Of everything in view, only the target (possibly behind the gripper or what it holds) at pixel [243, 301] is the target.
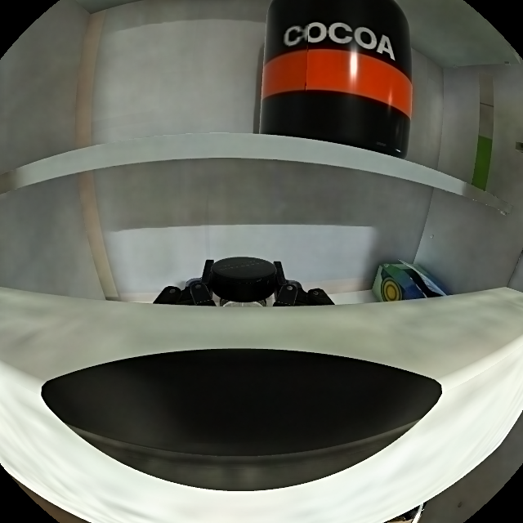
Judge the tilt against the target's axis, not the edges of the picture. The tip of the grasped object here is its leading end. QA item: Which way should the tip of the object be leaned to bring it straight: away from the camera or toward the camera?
The tip should be leaned 9° away from the camera.
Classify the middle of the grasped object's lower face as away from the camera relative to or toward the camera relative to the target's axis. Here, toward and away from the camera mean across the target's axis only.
Toward
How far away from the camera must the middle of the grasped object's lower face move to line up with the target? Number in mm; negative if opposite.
+13.8
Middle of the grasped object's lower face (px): (243, 287)
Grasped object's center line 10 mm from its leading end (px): (243, 276)
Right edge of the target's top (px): (268, 302)
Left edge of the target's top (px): (218, 301)
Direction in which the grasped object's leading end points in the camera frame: [-0.05, 0.95, 0.32]
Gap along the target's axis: 26.6 mm
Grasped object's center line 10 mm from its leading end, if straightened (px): (243, 277)
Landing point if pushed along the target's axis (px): (243, 310)
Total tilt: 9°
